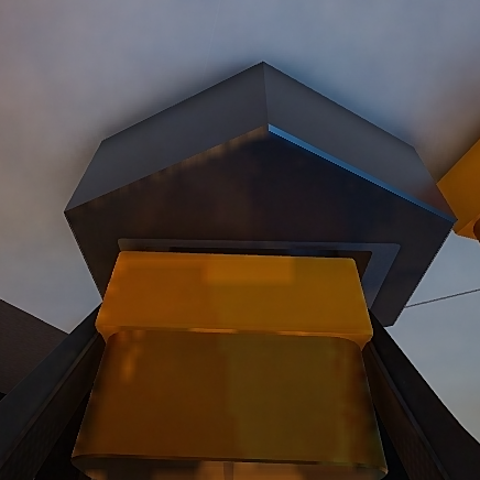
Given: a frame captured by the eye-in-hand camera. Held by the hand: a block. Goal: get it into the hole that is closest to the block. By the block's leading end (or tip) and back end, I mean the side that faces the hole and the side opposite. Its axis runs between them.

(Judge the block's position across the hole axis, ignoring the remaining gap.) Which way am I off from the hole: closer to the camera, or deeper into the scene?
Closer to the camera.

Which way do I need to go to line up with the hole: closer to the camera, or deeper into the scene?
Deeper into the scene.

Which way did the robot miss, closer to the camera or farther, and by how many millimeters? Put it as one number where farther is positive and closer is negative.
-3.1 mm

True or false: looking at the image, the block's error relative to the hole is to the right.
False
